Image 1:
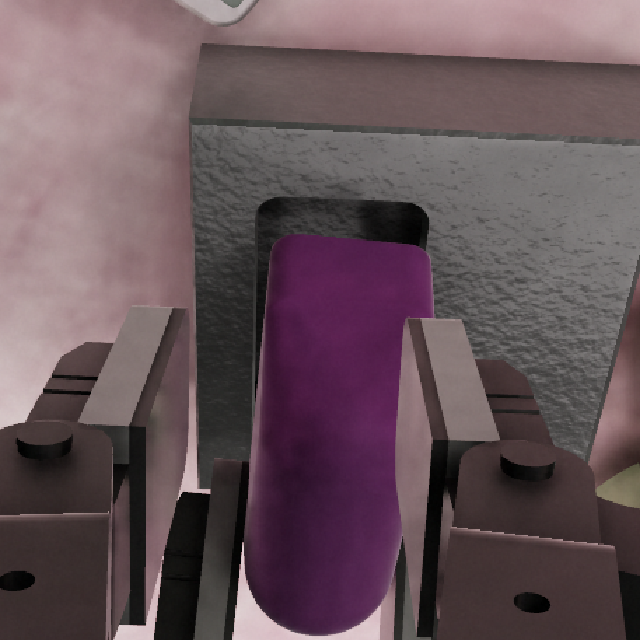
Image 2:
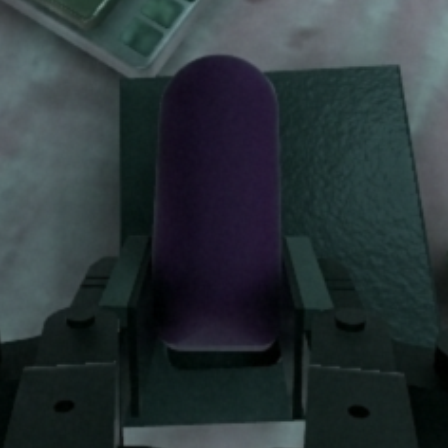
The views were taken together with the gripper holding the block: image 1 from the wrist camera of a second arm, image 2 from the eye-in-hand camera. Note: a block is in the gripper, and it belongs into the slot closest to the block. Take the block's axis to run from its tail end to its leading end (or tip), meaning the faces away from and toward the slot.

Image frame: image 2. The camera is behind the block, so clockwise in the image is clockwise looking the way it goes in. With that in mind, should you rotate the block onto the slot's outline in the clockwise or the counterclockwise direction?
Rotate it in the counterclockwise direction.
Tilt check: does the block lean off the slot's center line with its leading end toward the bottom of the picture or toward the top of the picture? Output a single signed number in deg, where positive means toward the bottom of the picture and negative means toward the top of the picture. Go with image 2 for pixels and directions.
0
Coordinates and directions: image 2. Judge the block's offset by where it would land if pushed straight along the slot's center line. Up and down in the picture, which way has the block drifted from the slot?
Up
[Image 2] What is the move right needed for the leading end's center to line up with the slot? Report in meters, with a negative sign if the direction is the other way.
0.0000
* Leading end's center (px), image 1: x=333, y=371
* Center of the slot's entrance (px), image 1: x=333, y=338
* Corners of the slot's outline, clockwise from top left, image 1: x=255, y=194, x=431, y=203, x=399, y=459, x=251, y=453
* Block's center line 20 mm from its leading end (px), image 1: x=331, y=453
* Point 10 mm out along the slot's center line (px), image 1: x=333, y=376
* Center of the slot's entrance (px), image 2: x=219, y=236
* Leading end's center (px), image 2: x=219, y=220
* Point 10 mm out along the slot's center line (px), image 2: x=219, y=227
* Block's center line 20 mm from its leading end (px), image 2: x=218, y=197
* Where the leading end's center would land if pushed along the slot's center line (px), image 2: x=219, y=230
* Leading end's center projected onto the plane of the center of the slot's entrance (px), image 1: x=334, y=332
